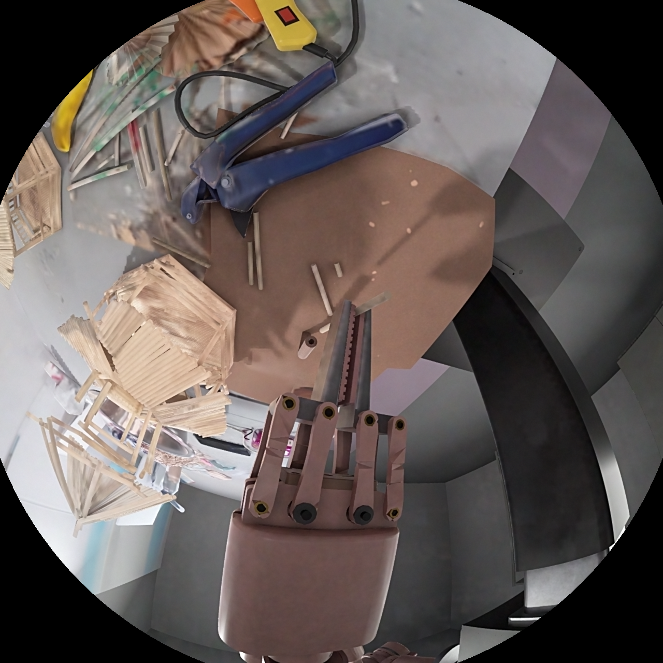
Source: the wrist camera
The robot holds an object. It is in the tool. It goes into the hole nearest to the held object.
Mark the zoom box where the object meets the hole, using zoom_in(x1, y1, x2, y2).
zoom_in(270, 270, 370, 370)
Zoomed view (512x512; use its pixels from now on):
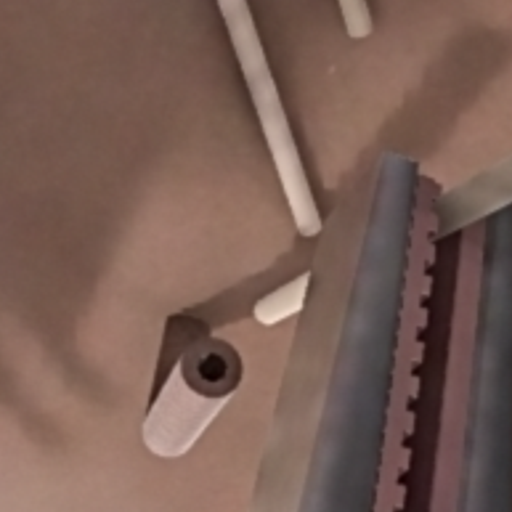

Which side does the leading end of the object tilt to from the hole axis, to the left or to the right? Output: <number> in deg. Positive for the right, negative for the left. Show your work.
Leading end at (267, 311)
50 mm back along its center line: (382, 248)
If it were straight, that would be at (351, 195)
The difference has a component of 31.5 px to the right
At about 7.53 px/mm, that's 31.5 / 7.53 = 4.2 mm
Its tail end leans asin(4.2 / 50) = 5° that way, so its leading end points to the left
Answer: -5

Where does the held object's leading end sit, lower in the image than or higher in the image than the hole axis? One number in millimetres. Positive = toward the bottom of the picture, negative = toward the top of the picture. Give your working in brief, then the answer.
Leading end at (267, 311), hole at (212, 367)
Gap along the axis ≈ 12.8 mm
Pushed straight in, it lands at (251, 332)
Its miss has a component of 37.6 px toward the top of the picture
Scale that way ≈ 5.56 px/mm
Offset = 37.6 / 5.56 = 6.8 mm
Answer: -6.8

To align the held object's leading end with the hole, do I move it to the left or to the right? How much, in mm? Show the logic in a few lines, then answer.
Leading end at (267, 311), hole at (212, 367)
Gap along the axis ≈ 12.8 mm
Pushed straight in, it lands at (251, 332)
Its miss has a component of 38.8 px to the right
Scale that way ≈ 5.69 px/mm
Offset = 38.8 / 5.69 = 6.8 mm
Answer: left, 6.8 mm

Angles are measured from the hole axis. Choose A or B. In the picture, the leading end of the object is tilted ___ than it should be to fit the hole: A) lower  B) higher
B

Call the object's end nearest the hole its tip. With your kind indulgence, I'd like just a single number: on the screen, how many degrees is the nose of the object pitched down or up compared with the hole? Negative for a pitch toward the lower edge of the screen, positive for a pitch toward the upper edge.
+8°

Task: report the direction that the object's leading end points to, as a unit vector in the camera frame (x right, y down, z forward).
[-0.33, 0.16, 0.93]
